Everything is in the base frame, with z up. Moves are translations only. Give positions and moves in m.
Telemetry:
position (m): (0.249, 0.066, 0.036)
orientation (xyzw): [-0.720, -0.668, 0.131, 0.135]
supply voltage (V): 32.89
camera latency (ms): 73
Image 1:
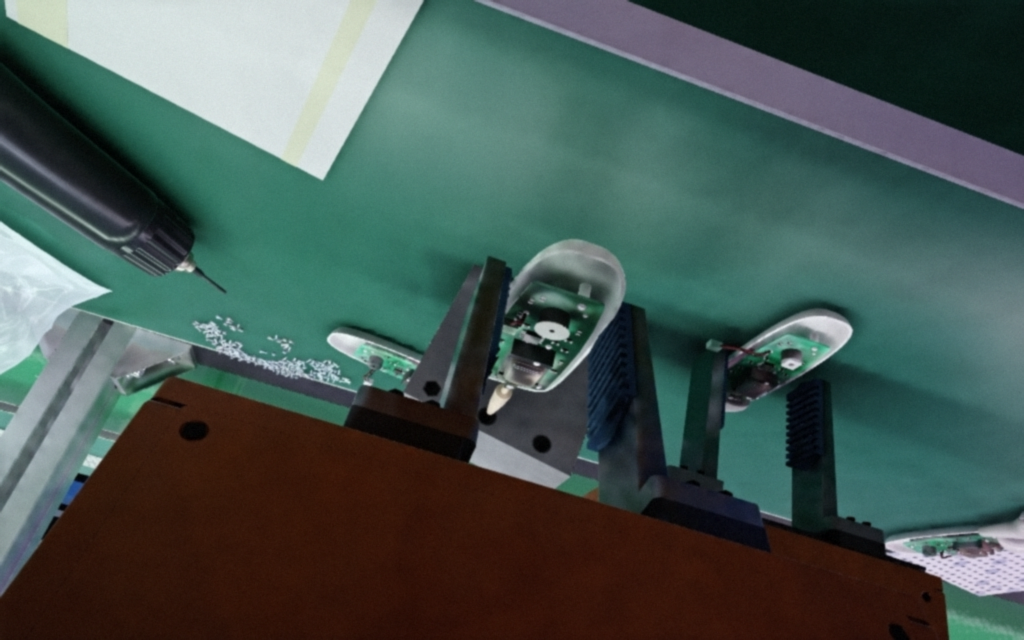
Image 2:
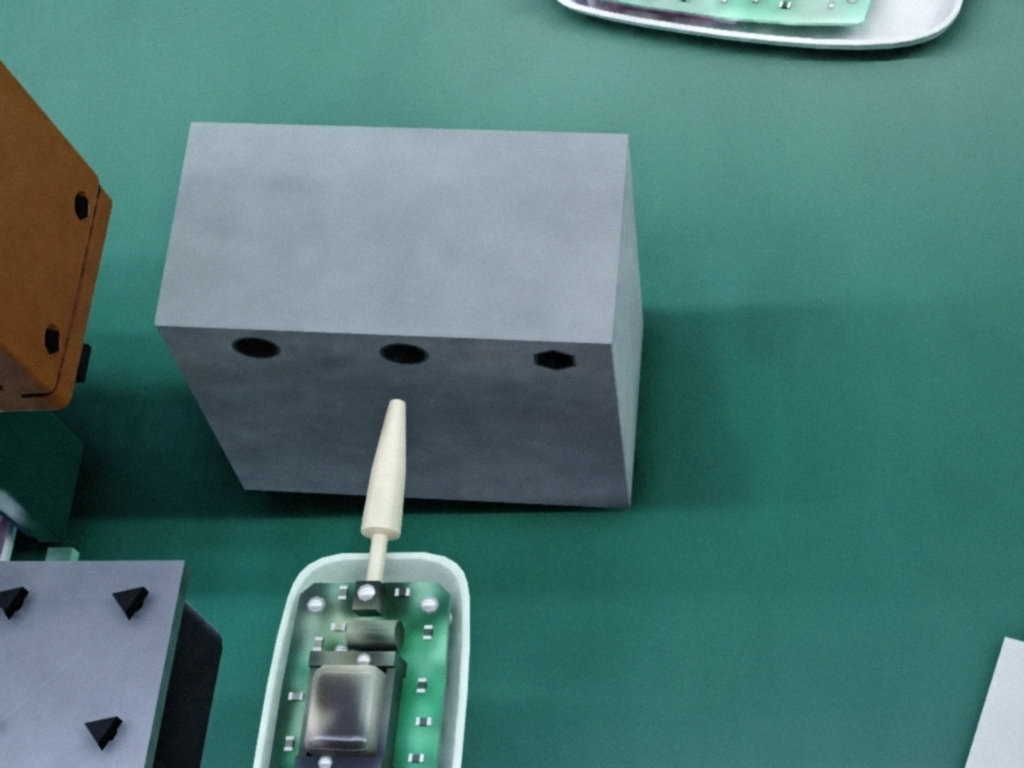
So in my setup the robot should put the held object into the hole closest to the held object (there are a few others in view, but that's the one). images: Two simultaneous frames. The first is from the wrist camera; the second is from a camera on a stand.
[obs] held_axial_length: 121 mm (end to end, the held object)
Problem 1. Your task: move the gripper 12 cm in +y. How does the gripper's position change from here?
(0.000, 0.120, 0.000)
